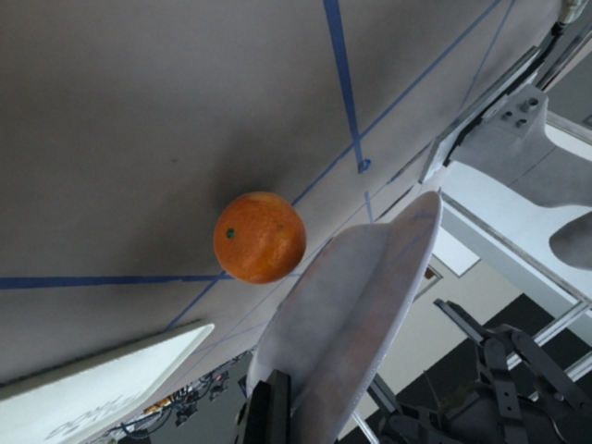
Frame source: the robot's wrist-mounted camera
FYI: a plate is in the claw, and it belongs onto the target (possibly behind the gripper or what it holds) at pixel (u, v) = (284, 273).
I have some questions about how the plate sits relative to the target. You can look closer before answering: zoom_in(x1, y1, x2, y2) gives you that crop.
zoom_in(190, 180, 380, 370)
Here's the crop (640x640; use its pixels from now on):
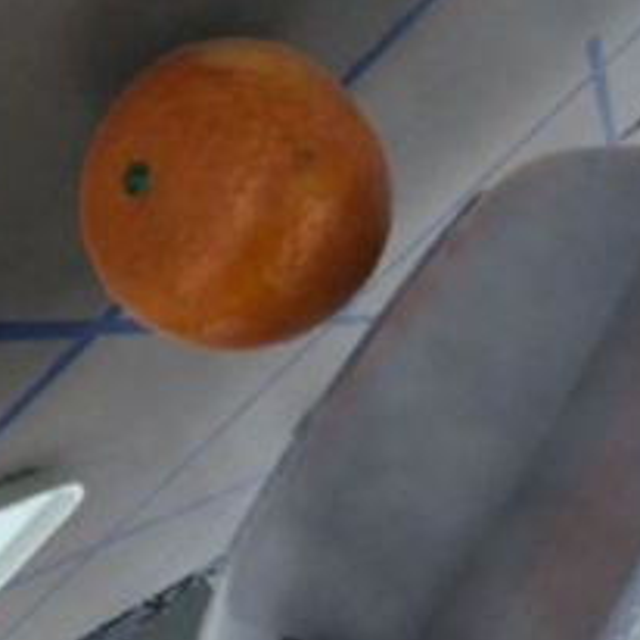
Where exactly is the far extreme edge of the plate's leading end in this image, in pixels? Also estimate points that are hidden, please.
(367, 388)
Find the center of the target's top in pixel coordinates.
(317, 313)
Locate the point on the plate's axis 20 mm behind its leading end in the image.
(433, 428)
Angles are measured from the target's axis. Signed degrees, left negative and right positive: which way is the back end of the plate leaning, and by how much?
+15°
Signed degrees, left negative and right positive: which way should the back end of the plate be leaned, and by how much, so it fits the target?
-15°
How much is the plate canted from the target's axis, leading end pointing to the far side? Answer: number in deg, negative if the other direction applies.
-5
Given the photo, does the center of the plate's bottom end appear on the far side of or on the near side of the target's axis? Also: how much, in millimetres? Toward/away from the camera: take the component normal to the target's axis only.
Unclear from this view: probably between 2.0 mm to the near side and 10.0 mm to the far side. I'd look again from closer, or from another side.
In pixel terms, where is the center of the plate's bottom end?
(362, 374)
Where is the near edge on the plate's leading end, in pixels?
(352, 349)
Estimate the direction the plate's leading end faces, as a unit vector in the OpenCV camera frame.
[-0.81, -0.54, 0.24]
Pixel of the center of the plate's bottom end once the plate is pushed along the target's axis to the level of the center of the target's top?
(316, 314)
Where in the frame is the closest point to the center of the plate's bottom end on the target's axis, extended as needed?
(362, 373)
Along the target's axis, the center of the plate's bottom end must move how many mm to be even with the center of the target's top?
17.9 mm
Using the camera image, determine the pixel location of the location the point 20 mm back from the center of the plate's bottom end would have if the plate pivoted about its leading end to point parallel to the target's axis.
(417, 447)
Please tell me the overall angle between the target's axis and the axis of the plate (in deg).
16
